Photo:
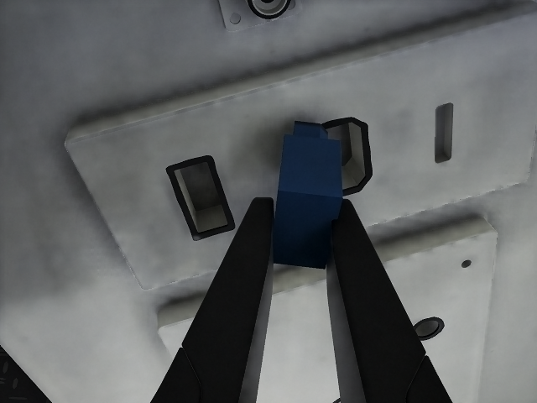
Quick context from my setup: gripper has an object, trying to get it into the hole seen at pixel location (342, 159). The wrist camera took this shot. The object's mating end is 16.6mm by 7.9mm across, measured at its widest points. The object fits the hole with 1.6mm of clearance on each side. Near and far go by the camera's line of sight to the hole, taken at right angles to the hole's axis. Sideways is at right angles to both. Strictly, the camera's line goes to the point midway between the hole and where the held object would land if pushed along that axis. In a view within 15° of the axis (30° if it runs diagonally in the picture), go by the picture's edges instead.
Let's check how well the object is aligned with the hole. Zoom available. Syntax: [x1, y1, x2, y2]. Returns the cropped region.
[160, 30, 430, 300]
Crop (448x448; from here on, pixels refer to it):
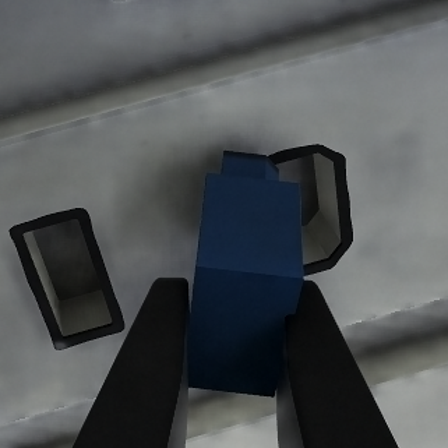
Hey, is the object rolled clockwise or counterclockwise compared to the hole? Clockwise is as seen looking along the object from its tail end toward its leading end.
Clockwise
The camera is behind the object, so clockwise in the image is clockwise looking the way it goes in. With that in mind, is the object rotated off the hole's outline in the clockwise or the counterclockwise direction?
It's rotated off in the clockwise direction.
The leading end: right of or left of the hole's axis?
Left
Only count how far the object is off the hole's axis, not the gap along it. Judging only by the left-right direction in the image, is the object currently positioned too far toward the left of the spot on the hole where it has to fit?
Yes
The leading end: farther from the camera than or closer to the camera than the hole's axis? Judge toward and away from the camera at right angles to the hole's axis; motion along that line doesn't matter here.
Closer
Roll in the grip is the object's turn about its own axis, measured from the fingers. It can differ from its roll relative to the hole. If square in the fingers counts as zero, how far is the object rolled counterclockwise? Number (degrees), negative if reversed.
-6
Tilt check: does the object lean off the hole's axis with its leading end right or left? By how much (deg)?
18° right
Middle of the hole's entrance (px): (302, 215)
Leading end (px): (244, 201)
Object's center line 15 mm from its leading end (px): (241, 271)
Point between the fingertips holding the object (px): (228, 299)
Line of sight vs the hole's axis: 36°
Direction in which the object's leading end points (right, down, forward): [0.09, -0.68, 0.72]
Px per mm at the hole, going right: 6.6
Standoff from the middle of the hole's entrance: 3.1 mm
